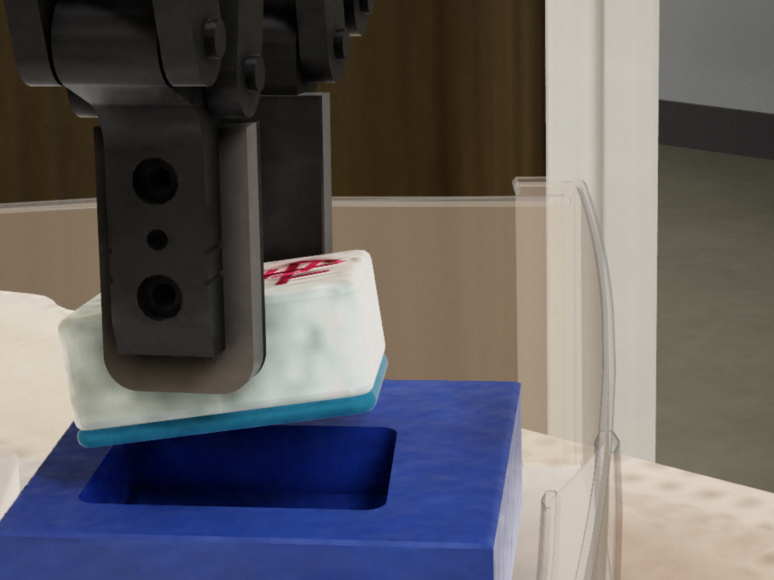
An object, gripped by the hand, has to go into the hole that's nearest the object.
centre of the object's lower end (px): [243, 406]
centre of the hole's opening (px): [247, 463]
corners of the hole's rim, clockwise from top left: [127, 422], [407, 427], [382, 510], [74, 502]
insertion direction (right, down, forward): [0.04, 0.96, 0.27]
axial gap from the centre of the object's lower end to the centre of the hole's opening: 9.0 mm

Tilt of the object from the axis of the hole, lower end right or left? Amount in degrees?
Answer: right, 7°

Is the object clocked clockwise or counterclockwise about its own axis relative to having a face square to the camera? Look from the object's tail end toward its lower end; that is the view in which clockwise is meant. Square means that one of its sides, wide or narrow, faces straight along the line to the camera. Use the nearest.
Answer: clockwise

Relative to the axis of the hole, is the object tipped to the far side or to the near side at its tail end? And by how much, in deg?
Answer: far side, 8°

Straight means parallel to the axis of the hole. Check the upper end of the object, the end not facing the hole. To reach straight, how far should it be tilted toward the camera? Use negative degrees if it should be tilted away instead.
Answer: 8°

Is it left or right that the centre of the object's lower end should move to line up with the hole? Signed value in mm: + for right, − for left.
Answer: 0.2

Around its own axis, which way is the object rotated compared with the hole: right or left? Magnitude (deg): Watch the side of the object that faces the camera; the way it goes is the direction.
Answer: 0°
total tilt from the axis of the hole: 11°
